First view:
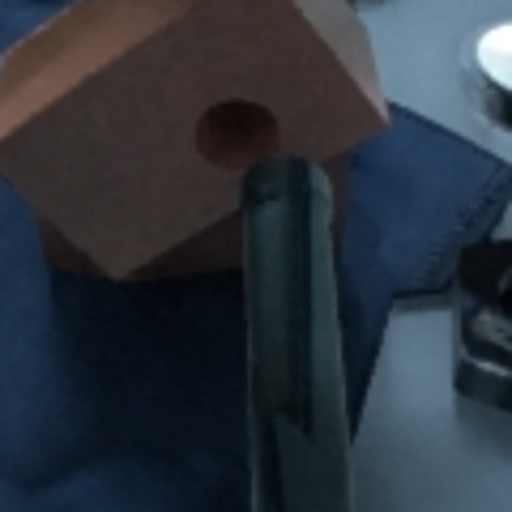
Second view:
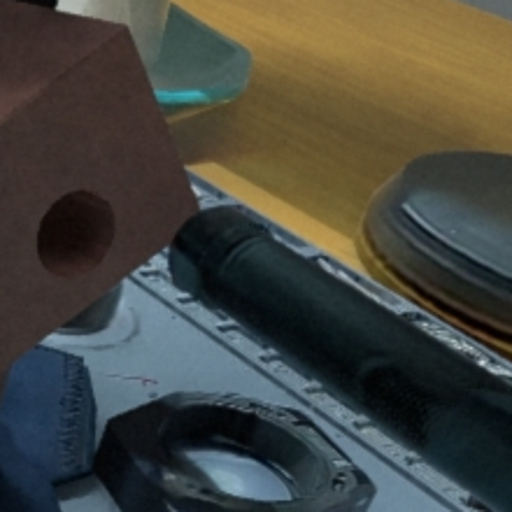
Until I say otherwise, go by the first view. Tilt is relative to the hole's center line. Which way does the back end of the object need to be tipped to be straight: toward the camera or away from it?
The back end needs to be tipped toward the camera.
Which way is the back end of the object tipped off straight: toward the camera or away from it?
The back end is tipped away from the camera.
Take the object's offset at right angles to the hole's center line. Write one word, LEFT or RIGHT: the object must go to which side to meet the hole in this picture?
LEFT
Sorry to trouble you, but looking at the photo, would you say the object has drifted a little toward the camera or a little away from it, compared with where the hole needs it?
toward
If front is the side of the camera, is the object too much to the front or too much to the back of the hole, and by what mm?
Too much to the front, 3 mm.
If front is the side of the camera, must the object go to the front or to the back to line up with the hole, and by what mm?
To the back, 3 mm.
